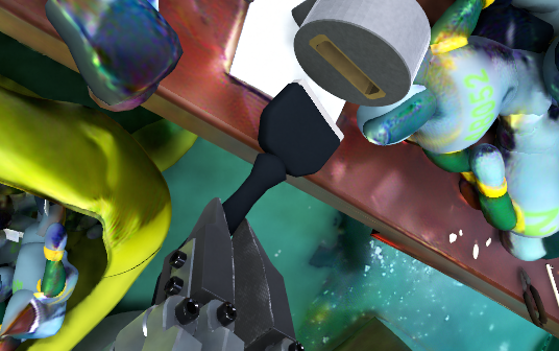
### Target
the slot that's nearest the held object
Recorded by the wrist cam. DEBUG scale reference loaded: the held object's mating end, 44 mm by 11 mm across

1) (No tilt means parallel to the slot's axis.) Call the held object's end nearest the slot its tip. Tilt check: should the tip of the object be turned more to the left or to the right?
left

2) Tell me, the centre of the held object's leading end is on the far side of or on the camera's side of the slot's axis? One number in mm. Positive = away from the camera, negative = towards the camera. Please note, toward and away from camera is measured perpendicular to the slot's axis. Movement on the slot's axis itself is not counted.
-6.0

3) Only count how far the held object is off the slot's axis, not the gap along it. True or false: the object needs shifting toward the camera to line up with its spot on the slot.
False

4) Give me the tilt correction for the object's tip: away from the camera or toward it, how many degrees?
Toward the camera, 2°

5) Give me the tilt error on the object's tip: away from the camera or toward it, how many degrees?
Away from the camera, 2°

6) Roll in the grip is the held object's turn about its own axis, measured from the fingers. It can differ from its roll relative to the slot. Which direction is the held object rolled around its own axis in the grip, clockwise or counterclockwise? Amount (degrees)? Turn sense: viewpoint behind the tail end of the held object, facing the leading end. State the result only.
clockwise, 1°

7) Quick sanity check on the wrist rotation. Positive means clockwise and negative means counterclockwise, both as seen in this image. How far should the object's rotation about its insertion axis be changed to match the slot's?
-9°

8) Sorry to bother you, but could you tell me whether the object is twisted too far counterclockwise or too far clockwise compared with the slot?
Clockwise

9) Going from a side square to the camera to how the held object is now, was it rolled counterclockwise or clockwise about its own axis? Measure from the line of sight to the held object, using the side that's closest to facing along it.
clockwise
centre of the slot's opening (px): [348, 69]
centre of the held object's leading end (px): [320, 108]
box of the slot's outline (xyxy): [313, 39, 381, 95]
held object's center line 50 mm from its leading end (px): [259, 179]
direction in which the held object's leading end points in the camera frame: [0.62, -0.71, 0.33]
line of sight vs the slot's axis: 56°
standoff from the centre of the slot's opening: 33.4 mm
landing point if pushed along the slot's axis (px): [346, 61]
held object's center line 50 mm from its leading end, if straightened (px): [276, 191]
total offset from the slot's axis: 6.8 mm
